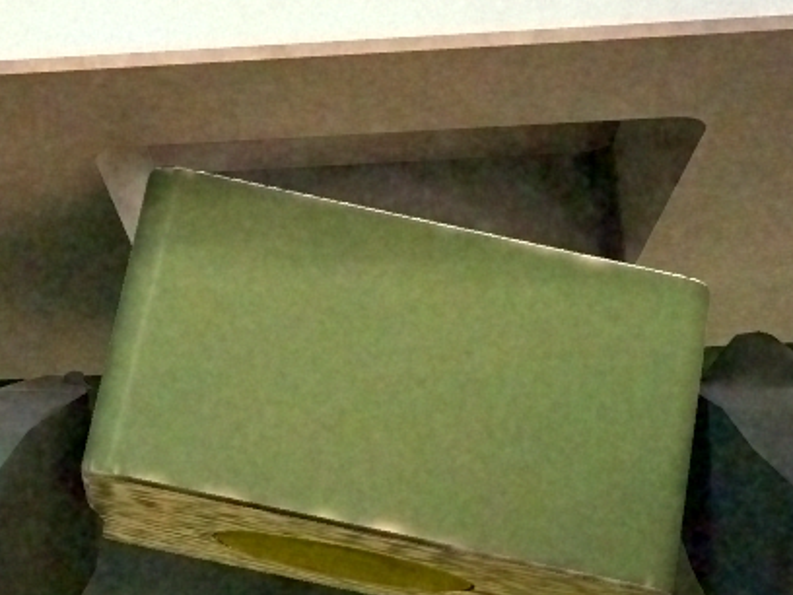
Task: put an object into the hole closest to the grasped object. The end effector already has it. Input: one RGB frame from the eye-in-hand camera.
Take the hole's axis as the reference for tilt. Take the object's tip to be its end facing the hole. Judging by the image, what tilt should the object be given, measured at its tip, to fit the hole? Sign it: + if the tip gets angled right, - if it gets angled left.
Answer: -14°

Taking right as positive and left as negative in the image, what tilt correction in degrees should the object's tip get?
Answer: -14°

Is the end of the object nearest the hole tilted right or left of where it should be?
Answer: right
